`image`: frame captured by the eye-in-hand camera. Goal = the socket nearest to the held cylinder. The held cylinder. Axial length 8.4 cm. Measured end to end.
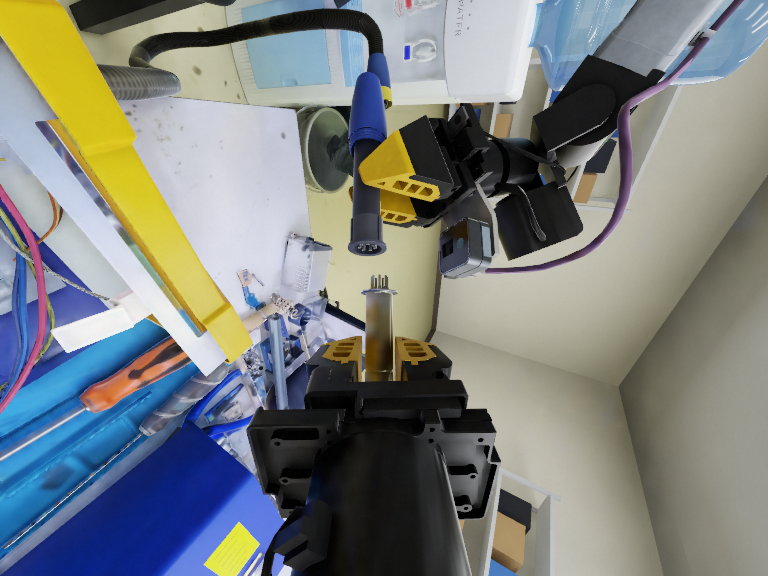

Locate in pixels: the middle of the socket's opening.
(367,249)
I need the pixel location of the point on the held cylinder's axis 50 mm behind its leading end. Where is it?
(379,340)
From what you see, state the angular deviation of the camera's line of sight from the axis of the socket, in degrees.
68°
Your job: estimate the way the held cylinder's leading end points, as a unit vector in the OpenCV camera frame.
[0.00, -0.98, 0.18]
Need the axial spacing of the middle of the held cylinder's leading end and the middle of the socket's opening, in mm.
18.5 mm
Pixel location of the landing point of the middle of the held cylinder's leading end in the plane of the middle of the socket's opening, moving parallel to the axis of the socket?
(379,254)
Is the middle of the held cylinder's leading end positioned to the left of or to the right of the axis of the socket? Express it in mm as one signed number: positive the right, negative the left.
+9.5
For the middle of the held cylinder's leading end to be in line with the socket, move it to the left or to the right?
Left
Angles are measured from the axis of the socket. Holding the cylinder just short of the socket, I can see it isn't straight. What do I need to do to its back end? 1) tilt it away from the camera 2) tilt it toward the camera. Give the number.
2
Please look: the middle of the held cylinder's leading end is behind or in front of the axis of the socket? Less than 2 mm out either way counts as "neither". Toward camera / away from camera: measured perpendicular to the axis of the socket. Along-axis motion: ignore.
Behind
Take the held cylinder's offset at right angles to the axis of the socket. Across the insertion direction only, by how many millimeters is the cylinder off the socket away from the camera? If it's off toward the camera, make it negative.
+9.6 mm
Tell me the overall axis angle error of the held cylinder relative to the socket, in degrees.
4°
